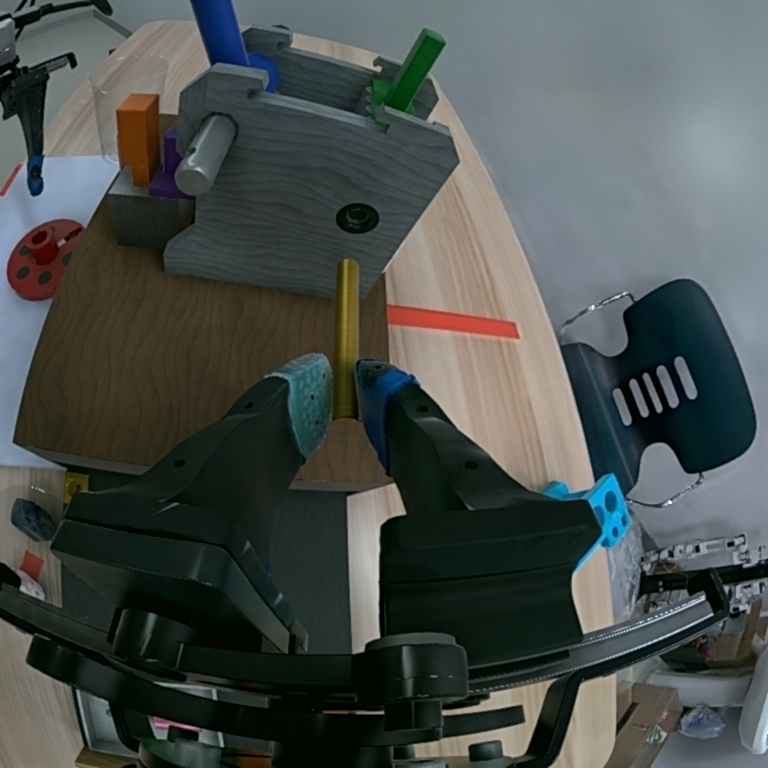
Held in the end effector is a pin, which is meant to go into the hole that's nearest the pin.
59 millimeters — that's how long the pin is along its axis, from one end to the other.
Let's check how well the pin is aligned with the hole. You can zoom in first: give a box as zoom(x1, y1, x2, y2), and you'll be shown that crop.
zoom(240, 150, 430, 340)
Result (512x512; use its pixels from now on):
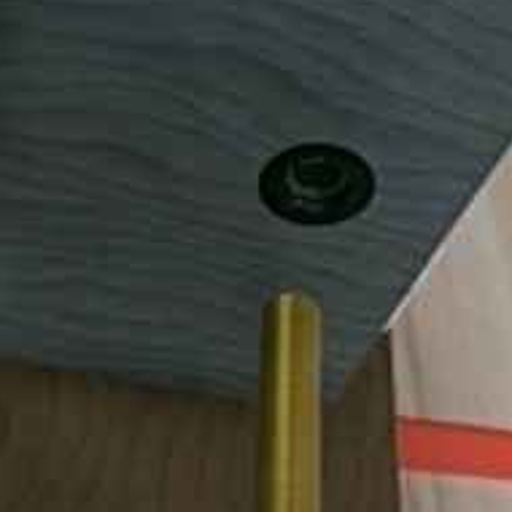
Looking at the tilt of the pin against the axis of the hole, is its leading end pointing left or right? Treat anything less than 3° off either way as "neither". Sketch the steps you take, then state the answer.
Leading end at (290, 310)
20 mm back along its center line: (287, 430)
If it were straight, that would be at (285, 430)
The difference has a component of 2.4 px right
At about 7.89 px/mm, that's 2.4 / 7.89 = 0.3 mm
Its rear end leans asin(0.3 / 20) = 1° that way, so its leading end points left
Answer: neither
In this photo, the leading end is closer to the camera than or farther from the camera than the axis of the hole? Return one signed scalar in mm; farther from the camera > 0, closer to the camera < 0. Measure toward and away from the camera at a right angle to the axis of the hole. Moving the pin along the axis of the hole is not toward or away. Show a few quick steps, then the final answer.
Leading end at (290, 310), hole at (317, 185)
Gap along the axis ≈ 25.8 mm
Pushed straight in, it lands at (297, 184)
Its miss has a component of 0.7 px closer to the camera
Scale that way ≈ 4.69 px/mm
Offset = 0.7 / 4.69 = 0.1 mm
Answer: -0.1
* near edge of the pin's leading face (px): (291, 291)
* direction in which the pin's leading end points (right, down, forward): [-0.03, -0.93, 0.38]
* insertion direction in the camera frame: [-0.02, -0.93, 0.38]
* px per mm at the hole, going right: 6.6
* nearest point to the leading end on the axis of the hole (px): (312, 311)
